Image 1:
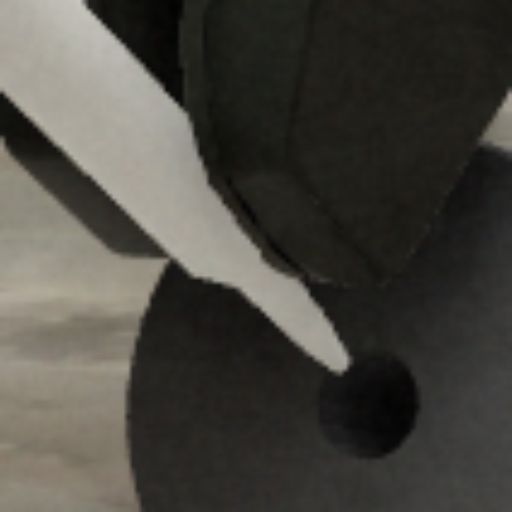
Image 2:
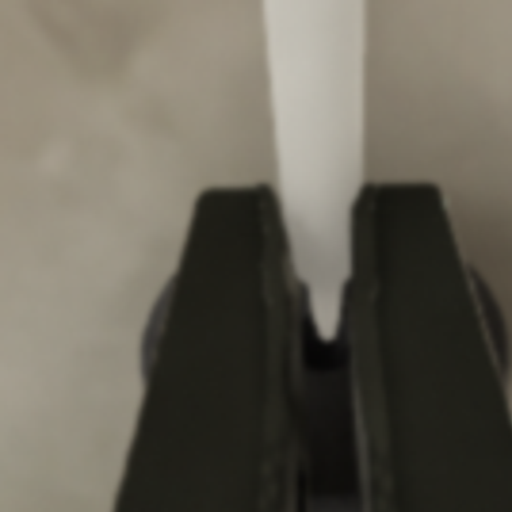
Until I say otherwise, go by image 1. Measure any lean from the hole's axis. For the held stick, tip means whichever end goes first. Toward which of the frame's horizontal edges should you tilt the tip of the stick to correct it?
Toward the top edge
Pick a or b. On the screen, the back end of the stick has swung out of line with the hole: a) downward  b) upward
b
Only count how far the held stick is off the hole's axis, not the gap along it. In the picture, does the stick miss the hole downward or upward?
It misses upward in the picture.
